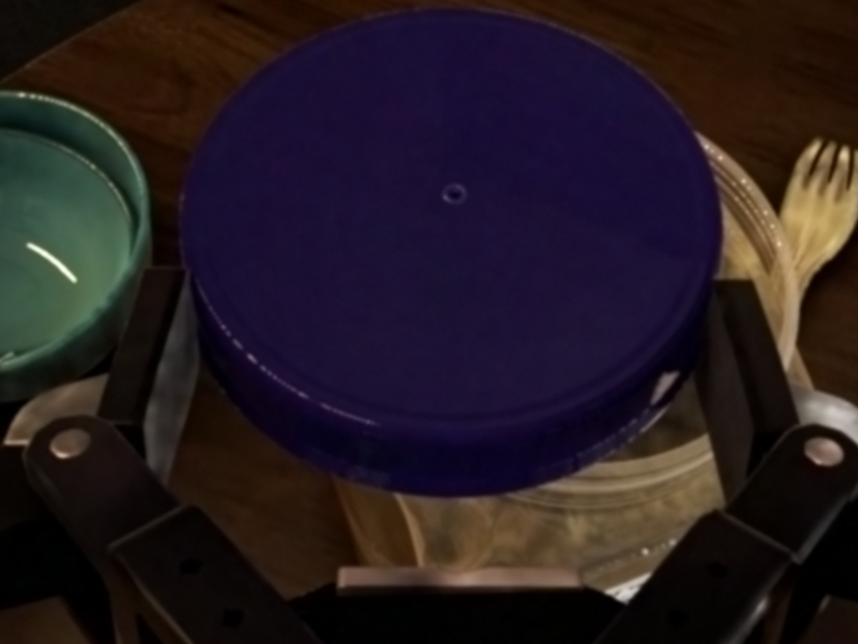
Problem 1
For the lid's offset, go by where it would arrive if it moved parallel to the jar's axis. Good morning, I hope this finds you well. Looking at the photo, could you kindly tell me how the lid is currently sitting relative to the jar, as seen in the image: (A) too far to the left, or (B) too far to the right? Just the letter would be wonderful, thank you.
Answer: A
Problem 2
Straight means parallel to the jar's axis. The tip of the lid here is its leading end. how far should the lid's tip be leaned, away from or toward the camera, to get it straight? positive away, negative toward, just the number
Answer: +5°
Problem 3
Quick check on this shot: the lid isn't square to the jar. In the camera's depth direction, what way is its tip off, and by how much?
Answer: Toward the camera, 5°
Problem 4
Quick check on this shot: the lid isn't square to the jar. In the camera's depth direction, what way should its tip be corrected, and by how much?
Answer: Away from the camera, 5°
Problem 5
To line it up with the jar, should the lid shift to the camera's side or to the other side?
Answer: the other side
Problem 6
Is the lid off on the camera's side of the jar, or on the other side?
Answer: the camera's side
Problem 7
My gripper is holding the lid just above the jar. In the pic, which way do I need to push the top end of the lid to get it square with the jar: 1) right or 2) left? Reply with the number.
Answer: 1
